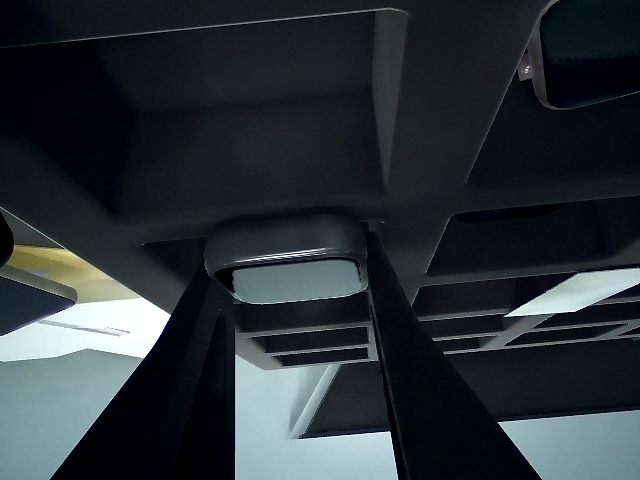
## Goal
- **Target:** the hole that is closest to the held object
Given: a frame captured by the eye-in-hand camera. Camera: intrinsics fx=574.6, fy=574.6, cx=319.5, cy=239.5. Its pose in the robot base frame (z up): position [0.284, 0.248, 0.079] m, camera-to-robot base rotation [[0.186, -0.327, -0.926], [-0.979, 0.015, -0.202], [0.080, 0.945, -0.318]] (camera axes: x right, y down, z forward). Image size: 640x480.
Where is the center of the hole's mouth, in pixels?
x=276, y=265
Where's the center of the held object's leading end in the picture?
x=291, y=240
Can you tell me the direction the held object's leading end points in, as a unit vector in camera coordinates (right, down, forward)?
[-0.07, -0.95, 0.31]
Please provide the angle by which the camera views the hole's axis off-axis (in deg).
74°
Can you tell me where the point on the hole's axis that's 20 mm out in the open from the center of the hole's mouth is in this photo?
x=280, y=333
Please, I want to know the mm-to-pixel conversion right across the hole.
3.4
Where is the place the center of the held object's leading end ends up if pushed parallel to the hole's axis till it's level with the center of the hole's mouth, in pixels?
x=291, y=237
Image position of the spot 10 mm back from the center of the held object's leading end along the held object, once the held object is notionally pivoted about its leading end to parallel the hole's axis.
x=294, y=279
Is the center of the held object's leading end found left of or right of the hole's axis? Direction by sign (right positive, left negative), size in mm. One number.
4.7
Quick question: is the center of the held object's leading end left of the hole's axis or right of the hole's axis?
right
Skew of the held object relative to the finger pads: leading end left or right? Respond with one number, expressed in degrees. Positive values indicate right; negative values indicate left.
0
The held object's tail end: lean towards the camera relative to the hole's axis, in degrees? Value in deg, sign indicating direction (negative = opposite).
-1
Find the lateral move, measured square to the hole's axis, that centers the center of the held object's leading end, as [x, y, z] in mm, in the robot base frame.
[-25.1, 1.0, 0.0]
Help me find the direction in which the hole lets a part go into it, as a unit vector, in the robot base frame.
[0.00, 0.00, -1.00]
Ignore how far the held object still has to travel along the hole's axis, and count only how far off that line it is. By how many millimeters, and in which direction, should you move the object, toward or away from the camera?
24.7 mm away from the camera
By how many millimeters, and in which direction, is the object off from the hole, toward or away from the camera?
24.7 mm toward the camera
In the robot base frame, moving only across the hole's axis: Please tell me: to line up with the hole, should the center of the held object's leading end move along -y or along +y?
+y
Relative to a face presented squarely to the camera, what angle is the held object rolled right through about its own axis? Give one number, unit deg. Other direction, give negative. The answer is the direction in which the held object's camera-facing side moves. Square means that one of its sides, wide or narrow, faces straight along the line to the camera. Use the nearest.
-7
